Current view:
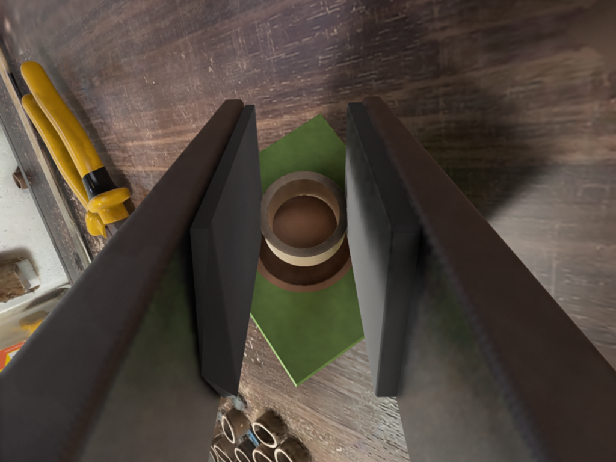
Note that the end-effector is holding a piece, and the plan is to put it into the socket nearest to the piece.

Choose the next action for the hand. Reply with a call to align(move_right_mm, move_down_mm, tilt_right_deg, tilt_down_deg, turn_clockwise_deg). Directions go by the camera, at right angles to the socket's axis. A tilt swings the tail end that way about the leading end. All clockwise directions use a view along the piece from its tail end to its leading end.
align(-0.4, 1.6, -1, 2, 0)
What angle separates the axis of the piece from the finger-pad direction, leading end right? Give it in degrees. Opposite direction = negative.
0
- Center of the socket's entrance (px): (303, 234)
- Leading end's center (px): (304, 226)
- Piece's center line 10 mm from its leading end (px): (303, 214)
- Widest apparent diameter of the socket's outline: 101 px
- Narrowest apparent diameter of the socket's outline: 97 px
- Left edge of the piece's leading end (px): (263, 226)
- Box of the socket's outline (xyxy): [253, 187, 353, 285]
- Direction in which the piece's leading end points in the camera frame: [0.01, 0.26, 0.97]
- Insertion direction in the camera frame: [0.02, 0.23, 0.97]
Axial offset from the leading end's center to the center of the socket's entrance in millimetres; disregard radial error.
Unclear when looking along the axis: probably 0 to 10 mm. A side view would settle it.
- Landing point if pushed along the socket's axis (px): (305, 228)
